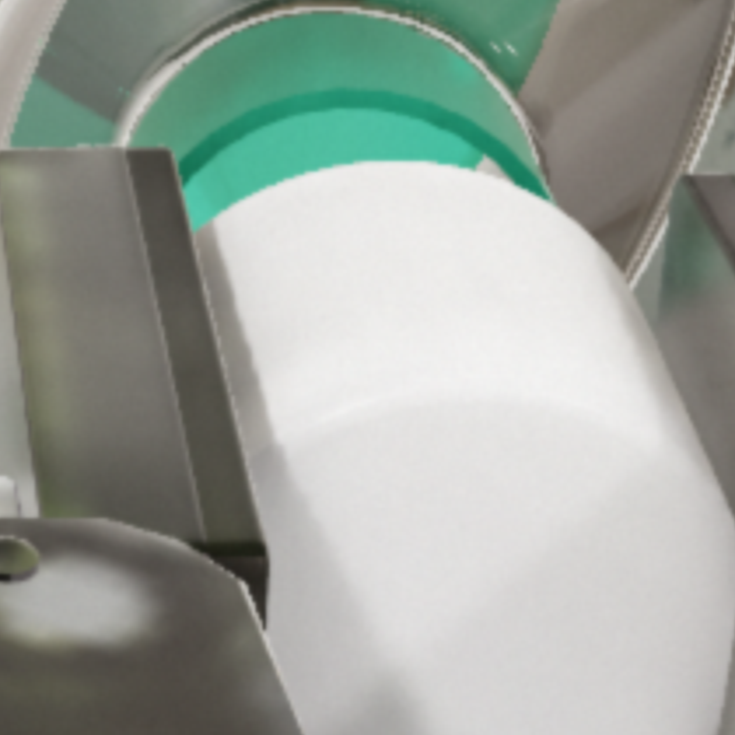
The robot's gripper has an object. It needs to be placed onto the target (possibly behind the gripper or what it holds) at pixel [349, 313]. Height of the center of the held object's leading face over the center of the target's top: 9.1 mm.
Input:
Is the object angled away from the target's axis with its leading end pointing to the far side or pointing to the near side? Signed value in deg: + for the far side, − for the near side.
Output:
-13

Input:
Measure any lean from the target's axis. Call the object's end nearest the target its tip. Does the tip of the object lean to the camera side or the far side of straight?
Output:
It leans to the camera side, by 13°.

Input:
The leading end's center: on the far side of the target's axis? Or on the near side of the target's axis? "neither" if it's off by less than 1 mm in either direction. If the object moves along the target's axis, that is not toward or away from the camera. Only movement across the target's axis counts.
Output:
Far side

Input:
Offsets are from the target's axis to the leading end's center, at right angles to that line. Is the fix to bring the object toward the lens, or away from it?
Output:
Toward the lens, 1.6 mm.

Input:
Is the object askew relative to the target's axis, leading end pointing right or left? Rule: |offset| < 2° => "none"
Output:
Left

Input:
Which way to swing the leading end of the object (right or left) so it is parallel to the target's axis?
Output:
Right
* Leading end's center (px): [375, 410]
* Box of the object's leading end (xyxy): [96, 158, 654, 649]
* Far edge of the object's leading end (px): [420, 642]
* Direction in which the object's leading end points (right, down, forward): [-0.02, -0.38, 0.93]
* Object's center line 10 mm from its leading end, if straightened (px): [392, 487]
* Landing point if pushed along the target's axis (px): [362, 346]
